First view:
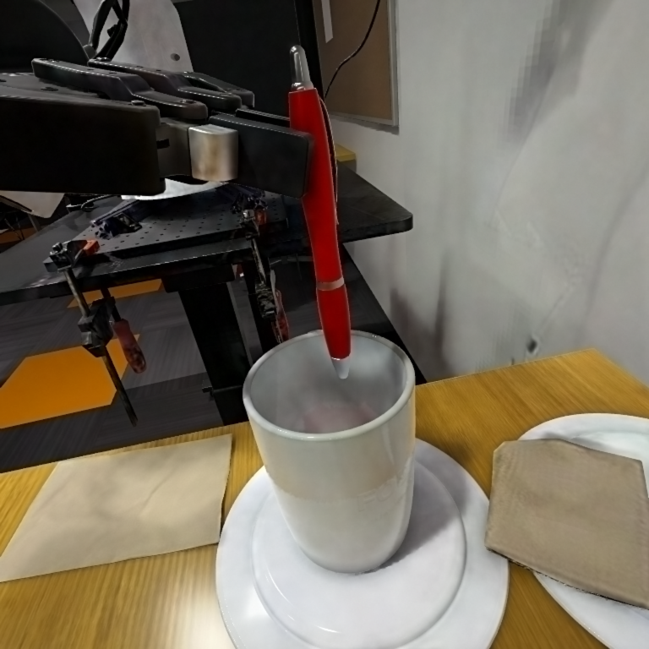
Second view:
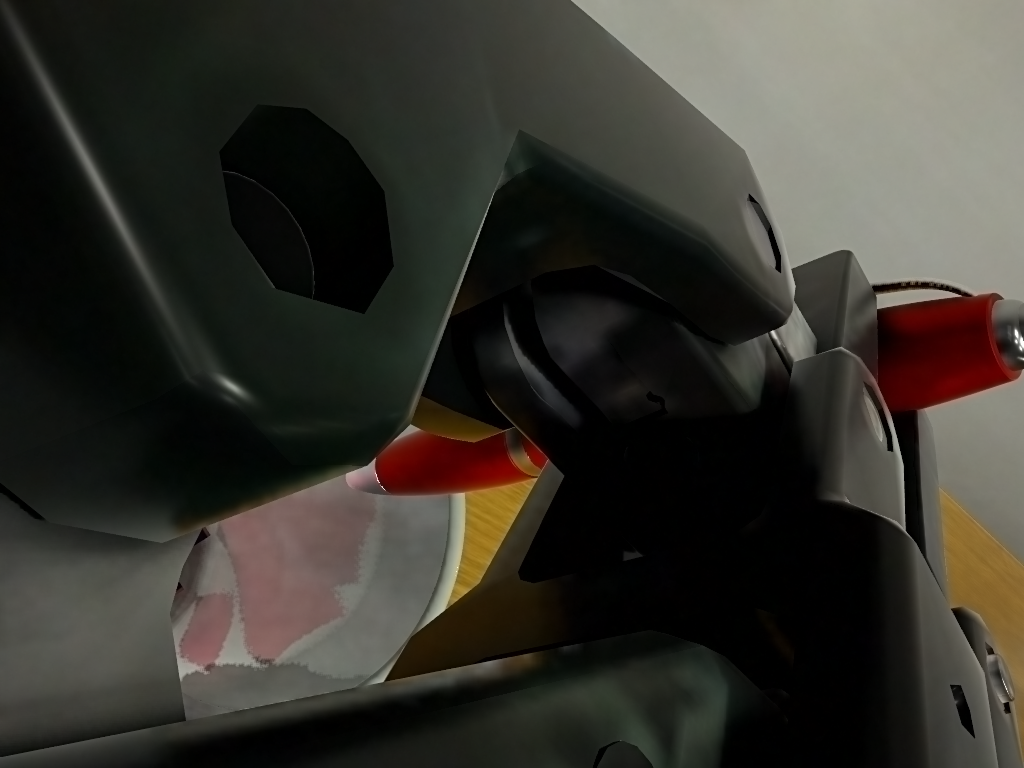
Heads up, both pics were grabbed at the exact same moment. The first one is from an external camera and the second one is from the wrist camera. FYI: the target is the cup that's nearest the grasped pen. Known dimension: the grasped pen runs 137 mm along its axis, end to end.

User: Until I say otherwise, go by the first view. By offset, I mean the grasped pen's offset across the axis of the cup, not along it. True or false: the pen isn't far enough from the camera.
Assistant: True
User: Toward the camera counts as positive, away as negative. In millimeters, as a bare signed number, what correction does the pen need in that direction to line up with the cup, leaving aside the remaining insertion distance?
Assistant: -9
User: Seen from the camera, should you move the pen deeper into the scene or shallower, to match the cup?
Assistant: Deeper
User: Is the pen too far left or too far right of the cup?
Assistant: right
